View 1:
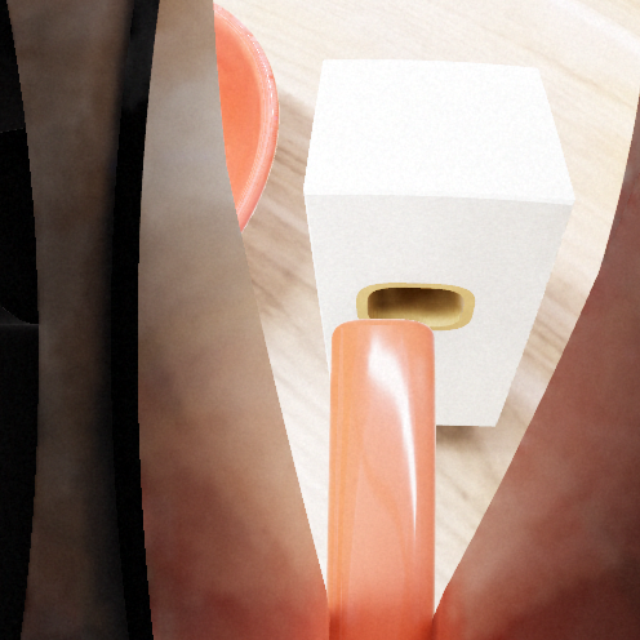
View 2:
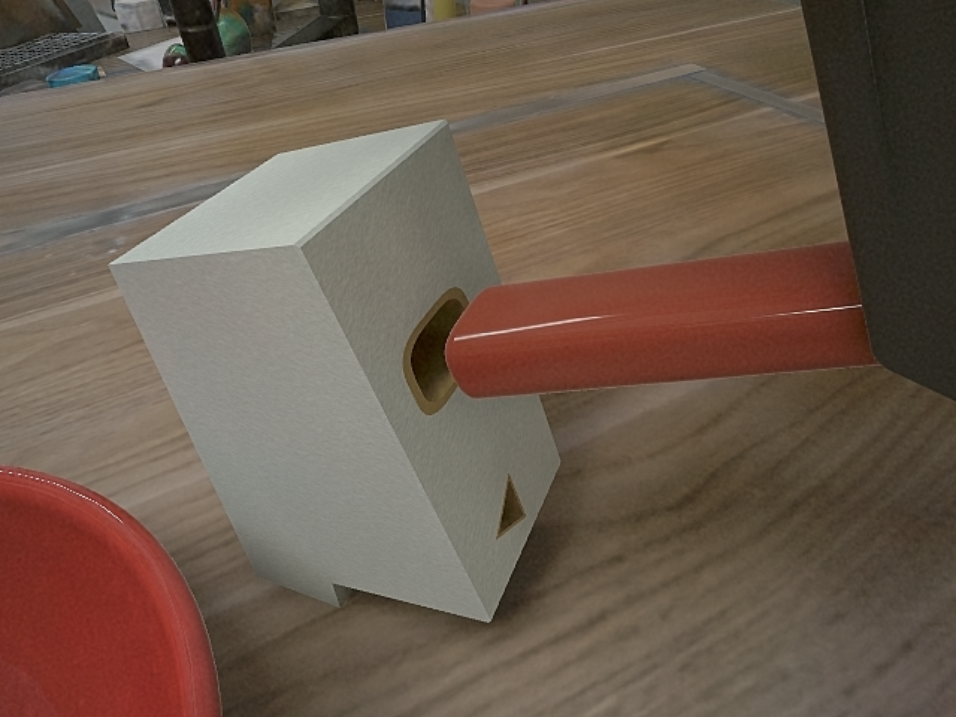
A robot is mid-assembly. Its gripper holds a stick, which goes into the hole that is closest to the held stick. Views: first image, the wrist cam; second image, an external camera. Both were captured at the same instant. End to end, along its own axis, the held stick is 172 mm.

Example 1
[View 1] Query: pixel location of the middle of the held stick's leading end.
(383, 331)
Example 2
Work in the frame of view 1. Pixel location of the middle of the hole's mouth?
(415, 307)
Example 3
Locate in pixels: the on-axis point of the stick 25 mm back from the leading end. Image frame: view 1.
(382, 440)
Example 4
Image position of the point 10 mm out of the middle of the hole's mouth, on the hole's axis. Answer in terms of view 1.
(415, 346)
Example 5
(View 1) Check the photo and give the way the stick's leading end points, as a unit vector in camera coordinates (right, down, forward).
[0.03, -0.87, 0.49]
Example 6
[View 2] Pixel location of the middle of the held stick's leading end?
(467, 343)
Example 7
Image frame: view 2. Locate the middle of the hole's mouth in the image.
(444, 349)
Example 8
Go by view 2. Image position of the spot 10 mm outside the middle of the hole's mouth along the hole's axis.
(490, 349)
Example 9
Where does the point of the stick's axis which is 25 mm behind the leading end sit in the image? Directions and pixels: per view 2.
(608, 329)
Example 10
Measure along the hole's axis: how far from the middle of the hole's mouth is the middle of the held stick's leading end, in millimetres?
10.9 mm
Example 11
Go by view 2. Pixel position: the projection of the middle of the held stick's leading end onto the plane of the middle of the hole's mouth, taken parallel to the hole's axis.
(414, 343)
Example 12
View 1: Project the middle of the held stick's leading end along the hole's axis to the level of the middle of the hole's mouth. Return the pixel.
(384, 288)
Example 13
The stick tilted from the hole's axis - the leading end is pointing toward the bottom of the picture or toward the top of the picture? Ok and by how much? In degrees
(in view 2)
down, 5°
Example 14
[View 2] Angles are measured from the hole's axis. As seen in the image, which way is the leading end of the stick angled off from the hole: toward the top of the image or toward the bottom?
bottom
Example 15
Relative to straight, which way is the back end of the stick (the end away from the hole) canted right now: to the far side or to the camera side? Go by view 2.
Camera side
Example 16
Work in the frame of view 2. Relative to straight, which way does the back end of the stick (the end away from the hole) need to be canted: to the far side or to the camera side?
Far side
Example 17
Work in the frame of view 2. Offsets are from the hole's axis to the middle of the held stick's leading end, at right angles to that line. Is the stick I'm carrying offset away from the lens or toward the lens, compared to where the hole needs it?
It's offset toward the lens.
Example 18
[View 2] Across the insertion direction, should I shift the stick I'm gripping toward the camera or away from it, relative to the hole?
I should shift it away from the camera.
